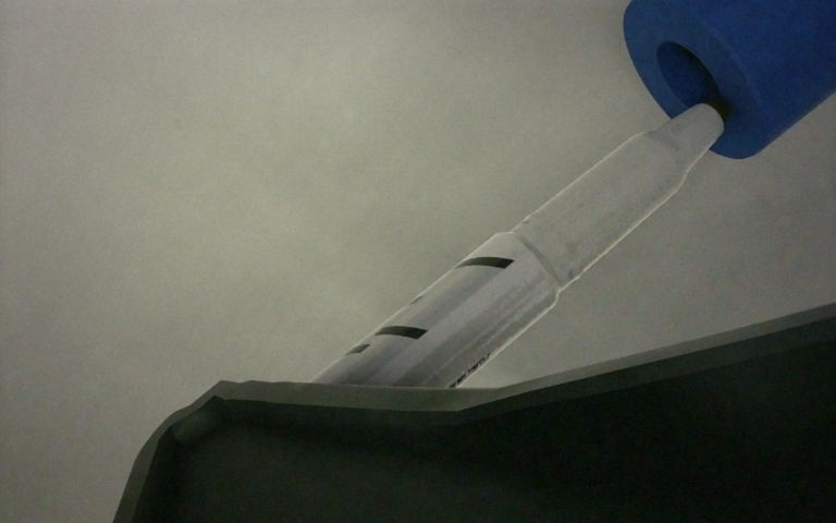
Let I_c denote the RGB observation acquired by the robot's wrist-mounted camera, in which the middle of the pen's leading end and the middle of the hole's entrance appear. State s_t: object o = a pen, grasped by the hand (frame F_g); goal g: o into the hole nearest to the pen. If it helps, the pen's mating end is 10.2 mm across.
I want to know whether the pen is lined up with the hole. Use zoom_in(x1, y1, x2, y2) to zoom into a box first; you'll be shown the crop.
zoom_in(376, 0, 836, 460)
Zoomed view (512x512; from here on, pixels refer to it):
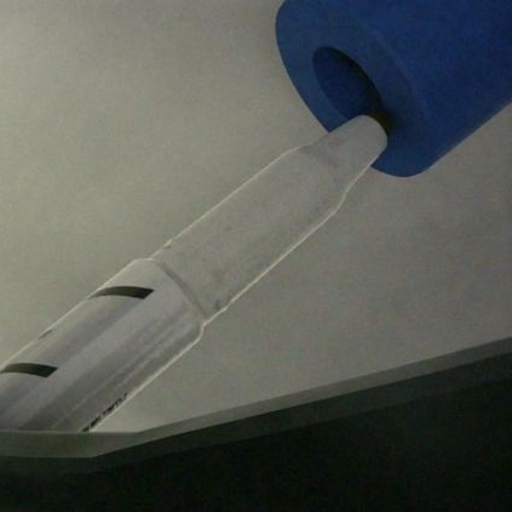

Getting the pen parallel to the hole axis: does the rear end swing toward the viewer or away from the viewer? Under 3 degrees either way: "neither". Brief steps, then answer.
If it were straight, the pen would be seen about 65° from end-on
It's seen about 56° from end-on
Its rear end leans 65 - 56 = 9° toward the viewer, so its leading end points away from the viewer
=> away

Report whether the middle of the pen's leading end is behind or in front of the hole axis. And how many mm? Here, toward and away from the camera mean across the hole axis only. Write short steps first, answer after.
Leading end at (387, 119), hole at (348, 89)
Gap along the axis ≈ 0.1 mm
Pushed straight in, it lands at (388, 118)
Its miss has a component of 13.0 px toward the viewer
Scale that way ≈ 4.16 px/mm
Offset = 13.0 / 4.16 = 3.1 mm
=> in front, 3.1 mm

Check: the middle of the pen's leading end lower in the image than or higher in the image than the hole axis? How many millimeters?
lower, 5.1 mm
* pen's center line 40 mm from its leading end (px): (104, 351)
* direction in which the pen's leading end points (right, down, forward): [0.76, -0.60, 0.23]
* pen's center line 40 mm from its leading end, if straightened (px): (91, 350)
